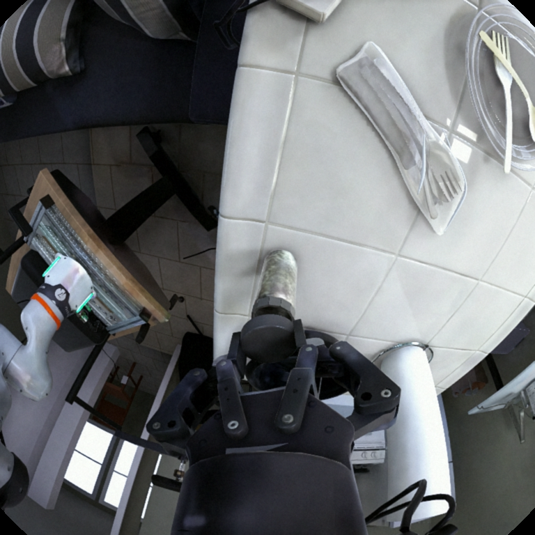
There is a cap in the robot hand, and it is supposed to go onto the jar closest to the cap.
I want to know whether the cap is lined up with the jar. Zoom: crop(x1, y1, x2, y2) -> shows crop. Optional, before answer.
crop(210, 250, 320, 360)
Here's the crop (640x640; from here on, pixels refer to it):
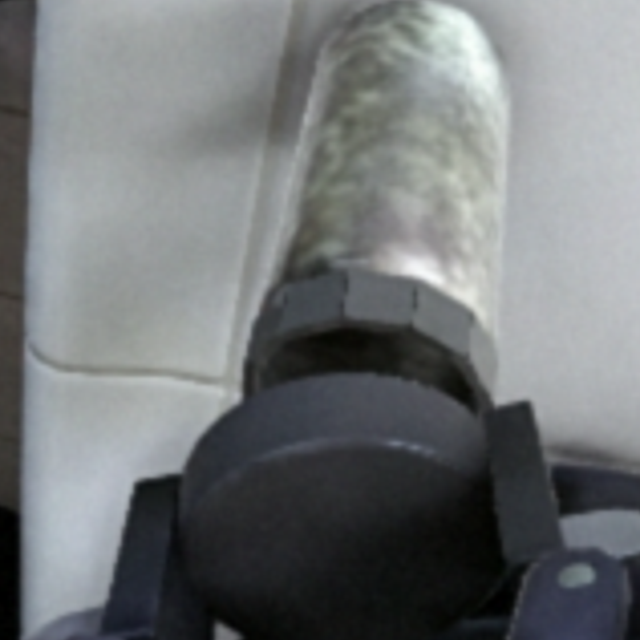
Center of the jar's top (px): (364, 408)
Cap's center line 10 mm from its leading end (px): (346, 544)
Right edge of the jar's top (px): (492, 427)
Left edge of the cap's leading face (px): (179, 485)
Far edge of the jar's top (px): (352, 485)
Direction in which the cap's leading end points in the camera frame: [-0.06, -0.52, 0.85]

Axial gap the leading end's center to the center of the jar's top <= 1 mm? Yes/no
No
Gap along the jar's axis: 21 mm
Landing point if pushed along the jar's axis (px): (360, 379)
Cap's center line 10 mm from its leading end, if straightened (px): (333, 548)

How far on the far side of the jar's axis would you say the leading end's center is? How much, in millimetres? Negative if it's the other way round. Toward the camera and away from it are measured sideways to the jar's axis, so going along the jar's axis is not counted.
-7

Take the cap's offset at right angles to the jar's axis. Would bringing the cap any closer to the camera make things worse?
Yes

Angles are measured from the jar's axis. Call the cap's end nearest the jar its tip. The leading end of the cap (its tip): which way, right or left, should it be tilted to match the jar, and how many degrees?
Right, 10°

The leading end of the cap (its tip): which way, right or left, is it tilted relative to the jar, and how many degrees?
Left, 10°

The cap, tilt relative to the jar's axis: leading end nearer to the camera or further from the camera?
Further
